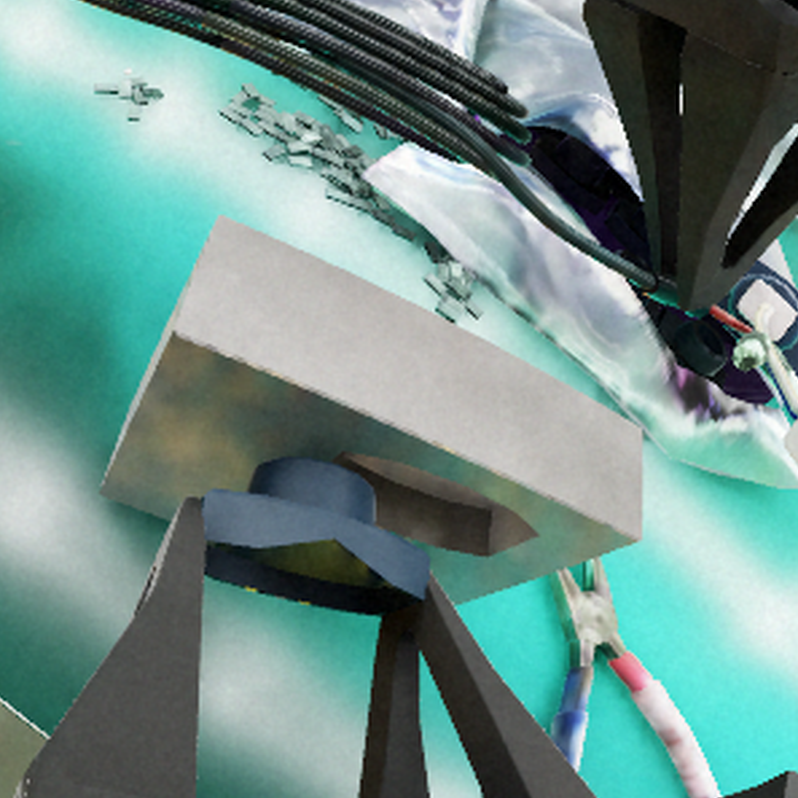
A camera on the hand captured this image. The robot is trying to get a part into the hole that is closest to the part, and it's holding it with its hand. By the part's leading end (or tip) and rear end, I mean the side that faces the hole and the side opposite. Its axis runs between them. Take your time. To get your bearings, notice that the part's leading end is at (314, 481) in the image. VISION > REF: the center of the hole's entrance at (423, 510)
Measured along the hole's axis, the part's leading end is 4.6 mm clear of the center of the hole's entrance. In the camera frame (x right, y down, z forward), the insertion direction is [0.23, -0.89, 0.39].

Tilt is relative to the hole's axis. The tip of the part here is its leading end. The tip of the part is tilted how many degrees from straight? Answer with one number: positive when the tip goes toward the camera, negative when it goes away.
+2°

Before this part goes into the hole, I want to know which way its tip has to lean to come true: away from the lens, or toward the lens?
Away from the lens

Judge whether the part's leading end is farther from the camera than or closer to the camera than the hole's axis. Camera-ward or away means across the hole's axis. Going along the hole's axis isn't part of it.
closer

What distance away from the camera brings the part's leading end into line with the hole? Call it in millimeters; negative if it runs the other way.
13.7

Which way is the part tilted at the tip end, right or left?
Left

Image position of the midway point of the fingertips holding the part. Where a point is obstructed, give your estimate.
(301, 547)

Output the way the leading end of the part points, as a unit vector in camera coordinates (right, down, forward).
[0.16, -0.91, 0.37]

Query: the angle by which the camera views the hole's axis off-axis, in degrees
65°

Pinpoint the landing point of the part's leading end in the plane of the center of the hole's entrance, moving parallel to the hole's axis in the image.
(318, 463)

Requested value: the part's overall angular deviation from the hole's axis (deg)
4°
